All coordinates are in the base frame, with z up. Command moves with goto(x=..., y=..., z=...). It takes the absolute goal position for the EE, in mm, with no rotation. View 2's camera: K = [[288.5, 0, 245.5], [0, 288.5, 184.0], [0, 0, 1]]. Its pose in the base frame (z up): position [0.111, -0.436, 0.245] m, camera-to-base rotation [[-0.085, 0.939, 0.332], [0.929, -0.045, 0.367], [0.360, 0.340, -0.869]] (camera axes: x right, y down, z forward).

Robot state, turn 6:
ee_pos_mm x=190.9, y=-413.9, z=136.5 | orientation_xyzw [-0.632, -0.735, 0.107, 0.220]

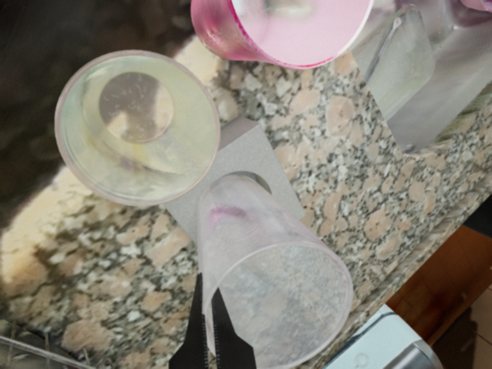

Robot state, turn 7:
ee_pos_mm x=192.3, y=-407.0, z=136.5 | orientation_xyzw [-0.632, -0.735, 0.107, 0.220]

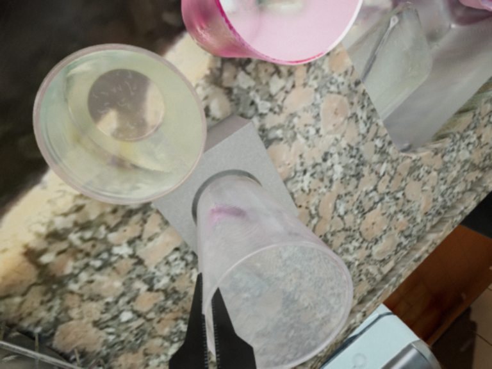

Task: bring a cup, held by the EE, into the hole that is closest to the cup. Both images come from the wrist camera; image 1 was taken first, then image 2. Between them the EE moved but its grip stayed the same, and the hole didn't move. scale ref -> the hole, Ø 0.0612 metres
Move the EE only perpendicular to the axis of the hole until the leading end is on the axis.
goto(x=193.1, y=-407.2, z=136.5)

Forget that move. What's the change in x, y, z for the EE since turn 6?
x=1.4, y=6.9, z=0.0
